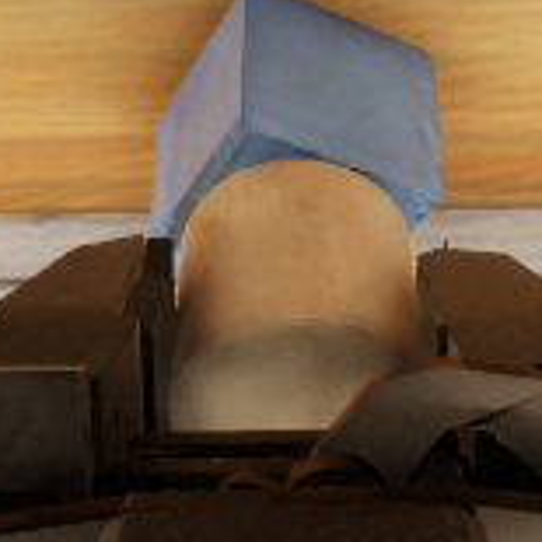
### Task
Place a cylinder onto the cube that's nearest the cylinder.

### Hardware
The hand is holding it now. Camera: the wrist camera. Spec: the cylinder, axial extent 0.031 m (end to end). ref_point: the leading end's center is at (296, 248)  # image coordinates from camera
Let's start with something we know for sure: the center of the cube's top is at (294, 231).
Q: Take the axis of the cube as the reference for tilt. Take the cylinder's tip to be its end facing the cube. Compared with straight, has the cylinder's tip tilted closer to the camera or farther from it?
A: Farther from the camera.
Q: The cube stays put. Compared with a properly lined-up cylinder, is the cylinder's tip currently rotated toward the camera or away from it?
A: The tip is rotated 12° away from the camera.
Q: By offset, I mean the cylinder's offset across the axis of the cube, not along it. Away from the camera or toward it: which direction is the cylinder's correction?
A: Away from the camera.
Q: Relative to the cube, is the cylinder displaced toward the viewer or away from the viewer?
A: Toward the viewer
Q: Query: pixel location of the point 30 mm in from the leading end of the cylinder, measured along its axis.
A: (298, 416)
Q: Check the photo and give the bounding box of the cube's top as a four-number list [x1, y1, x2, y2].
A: [148, 125, 447, 321]
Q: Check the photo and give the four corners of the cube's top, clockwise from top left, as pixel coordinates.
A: (243, 125), (447, 200), (338, 321), (148, 260)
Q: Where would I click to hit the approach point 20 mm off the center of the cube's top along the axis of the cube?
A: (294, 353)
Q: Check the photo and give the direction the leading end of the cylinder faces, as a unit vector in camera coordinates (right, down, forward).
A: [-0.03, -0.61, 0.79]
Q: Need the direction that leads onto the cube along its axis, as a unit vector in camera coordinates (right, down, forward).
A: [-0.02, -0.76, 0.65]
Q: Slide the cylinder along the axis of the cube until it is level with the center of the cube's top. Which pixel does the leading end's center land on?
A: (296, 206)
